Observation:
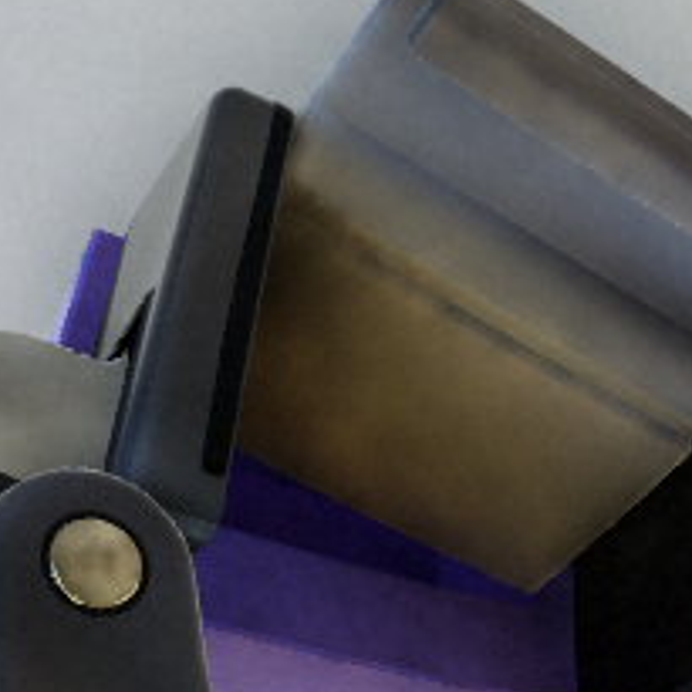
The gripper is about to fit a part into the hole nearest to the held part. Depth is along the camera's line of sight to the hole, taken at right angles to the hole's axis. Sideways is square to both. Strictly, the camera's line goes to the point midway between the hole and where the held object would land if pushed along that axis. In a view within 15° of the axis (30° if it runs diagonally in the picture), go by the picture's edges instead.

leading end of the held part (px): [363, 424]
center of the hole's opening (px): [348, 472]
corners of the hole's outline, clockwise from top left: [159, 324], [529, 449], [536, 610], [121, 494]
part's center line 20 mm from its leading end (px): [478, 322]
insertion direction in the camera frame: [-0.46, 0.65, 0.60]
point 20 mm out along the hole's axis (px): [445, 366]
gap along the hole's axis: 6.7 mm
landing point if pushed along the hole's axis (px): [333, 457]
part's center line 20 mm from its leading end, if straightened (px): [467, 305]
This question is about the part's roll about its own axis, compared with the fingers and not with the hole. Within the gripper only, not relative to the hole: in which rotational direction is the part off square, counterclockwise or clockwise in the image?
Clockwise
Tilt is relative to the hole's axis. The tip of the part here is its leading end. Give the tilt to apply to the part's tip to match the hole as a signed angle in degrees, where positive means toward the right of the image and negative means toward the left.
+5°
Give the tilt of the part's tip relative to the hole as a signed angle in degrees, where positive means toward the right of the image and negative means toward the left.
-5°
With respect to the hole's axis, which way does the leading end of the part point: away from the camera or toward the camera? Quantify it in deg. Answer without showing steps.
2° away
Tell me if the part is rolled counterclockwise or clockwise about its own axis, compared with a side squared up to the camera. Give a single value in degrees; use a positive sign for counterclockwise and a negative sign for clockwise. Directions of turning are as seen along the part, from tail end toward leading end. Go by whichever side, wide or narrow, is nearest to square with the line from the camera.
26
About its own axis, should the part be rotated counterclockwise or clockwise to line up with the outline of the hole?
counterclockwise
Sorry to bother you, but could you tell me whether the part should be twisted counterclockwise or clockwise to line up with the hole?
Counterclockwise
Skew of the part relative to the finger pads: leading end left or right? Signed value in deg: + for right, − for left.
0
